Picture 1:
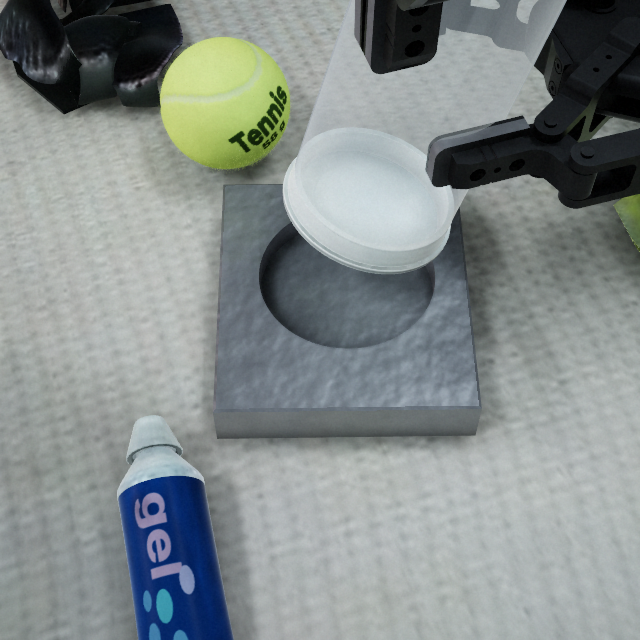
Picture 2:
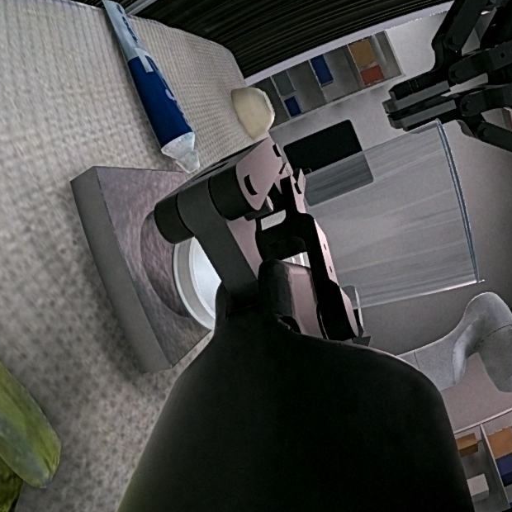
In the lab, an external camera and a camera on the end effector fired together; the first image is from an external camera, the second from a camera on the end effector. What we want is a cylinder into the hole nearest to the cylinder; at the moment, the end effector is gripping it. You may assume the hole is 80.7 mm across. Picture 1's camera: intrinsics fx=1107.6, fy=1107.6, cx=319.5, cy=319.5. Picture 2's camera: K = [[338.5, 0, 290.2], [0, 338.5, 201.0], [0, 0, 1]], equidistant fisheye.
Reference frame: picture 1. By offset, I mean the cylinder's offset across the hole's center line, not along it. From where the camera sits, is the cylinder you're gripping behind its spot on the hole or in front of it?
Behind
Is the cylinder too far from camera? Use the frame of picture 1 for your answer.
Yes
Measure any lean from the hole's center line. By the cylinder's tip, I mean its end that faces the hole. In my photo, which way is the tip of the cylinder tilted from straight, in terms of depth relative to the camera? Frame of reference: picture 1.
Toward the camera
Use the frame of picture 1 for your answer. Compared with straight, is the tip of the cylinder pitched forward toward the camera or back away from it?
The tip is pitched forward toward the camera.
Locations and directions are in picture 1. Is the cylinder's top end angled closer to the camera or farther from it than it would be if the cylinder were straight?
It's angled farther from the camera.
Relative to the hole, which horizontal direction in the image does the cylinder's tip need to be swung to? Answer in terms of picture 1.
Right
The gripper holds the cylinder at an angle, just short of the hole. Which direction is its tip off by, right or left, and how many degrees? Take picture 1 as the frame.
Left, 15 degrees
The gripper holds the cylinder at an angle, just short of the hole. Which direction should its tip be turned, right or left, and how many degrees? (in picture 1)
Right, 15 degrees
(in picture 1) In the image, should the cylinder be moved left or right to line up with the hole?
Left
